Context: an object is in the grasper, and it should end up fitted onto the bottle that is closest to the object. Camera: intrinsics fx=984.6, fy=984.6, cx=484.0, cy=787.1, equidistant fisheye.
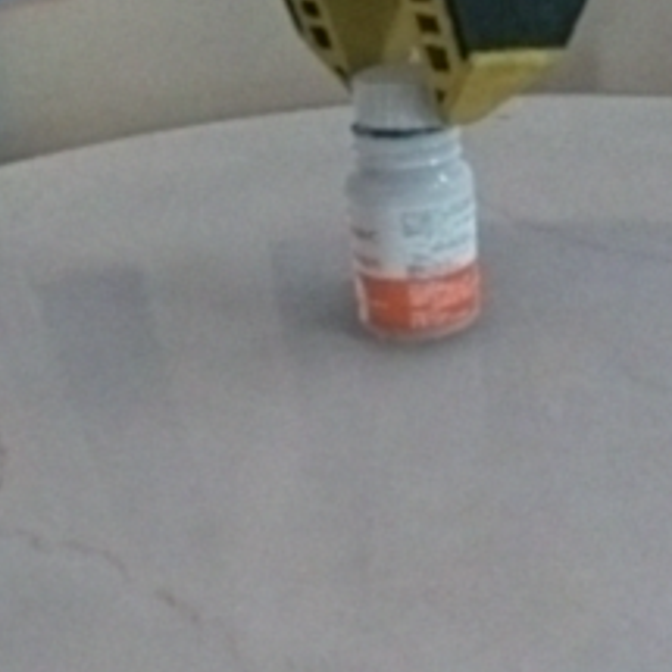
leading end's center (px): (418,114)
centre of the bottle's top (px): (403,121)
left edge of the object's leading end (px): (354,118)
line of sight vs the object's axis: 76 degrees
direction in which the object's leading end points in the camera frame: [0.01, 0.60, 0.80]
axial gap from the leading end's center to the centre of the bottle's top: 3.3 mm
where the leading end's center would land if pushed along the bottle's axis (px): (419,123)
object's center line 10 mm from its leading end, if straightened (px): (416,86)
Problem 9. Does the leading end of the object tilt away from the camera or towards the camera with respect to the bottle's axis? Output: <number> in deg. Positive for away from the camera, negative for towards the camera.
0
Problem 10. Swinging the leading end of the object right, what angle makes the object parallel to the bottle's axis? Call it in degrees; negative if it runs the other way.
1
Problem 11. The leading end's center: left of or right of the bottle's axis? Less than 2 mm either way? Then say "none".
right
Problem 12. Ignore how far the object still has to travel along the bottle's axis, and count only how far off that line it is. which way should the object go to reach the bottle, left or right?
left
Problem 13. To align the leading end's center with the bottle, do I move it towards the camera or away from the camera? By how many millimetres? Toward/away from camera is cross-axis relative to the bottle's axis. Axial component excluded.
Unclear from this view: probably between 9.0 mm towards and 10.0 mm away. A closer look or another angle would help.
